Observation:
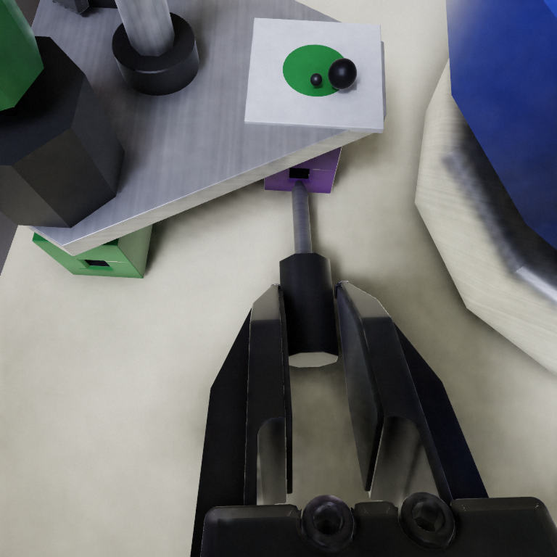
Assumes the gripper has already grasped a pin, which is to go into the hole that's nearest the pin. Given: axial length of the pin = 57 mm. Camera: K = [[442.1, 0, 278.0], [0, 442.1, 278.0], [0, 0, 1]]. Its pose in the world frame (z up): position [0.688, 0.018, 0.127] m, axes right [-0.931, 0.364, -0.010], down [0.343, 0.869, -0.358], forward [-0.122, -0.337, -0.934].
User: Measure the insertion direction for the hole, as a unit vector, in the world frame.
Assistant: [-0.42, -0.91, 0.02]
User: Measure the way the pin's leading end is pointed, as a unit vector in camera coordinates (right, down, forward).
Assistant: [-0.03, -0.90, 0.44]
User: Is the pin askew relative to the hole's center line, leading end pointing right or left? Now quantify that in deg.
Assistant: left, 5°
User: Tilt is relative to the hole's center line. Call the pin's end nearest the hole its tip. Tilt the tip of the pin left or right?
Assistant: Right
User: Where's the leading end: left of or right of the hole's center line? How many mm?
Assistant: 0 mm
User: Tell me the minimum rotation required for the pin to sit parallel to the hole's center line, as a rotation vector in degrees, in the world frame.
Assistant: [-6, 2, -5]
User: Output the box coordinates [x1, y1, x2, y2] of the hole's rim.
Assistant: [289, 168, 309, 180]
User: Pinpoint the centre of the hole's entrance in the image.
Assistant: [299, 174]
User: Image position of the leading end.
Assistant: [298, 181]
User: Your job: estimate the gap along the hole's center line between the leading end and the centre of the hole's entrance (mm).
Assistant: 1 mm
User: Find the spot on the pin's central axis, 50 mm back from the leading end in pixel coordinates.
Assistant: [308, 334]
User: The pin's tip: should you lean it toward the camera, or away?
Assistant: toward
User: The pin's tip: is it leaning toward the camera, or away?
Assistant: away
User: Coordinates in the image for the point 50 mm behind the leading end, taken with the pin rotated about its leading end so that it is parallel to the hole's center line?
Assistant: [290, 339]
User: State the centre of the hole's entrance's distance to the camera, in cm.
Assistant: 14.1 cm
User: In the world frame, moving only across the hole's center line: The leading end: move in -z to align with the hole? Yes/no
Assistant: no
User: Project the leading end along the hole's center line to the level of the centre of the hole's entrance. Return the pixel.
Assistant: [298, 177]
